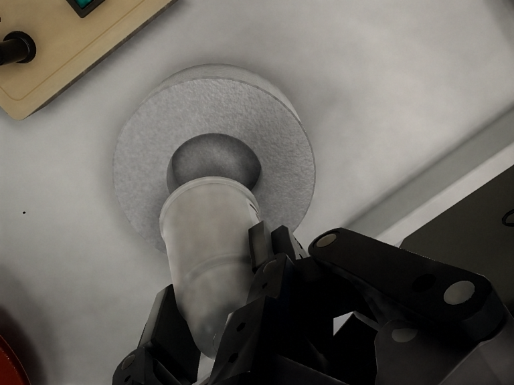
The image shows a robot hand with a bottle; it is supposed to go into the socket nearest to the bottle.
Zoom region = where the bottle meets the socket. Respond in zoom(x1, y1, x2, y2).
zoom(40, 70, 330, 360)
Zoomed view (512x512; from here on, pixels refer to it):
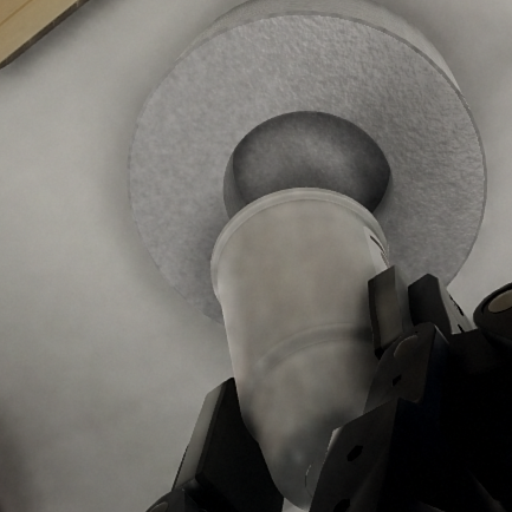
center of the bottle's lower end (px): (300, 264)
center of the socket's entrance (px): (308, 193)
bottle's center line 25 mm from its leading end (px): (313, 324)
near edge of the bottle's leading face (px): (311, 186)
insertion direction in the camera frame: [-0.04, -0.39, 0.92]
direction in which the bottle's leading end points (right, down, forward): [-0.20, -0.50, 0.84]
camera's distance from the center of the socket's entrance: 22.8 cm
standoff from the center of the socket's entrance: 22.1 mm
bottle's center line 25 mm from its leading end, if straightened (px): (295, 312)
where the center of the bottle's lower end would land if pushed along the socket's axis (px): (304, 229)

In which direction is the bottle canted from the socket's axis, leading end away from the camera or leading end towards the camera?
towards

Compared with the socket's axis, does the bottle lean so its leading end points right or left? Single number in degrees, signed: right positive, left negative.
-10.3

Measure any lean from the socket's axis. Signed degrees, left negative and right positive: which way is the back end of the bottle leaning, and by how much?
+10.3°

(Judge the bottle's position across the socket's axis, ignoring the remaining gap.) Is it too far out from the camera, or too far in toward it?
Too far out from the camera, 10.9 mm.
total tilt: 12.1°
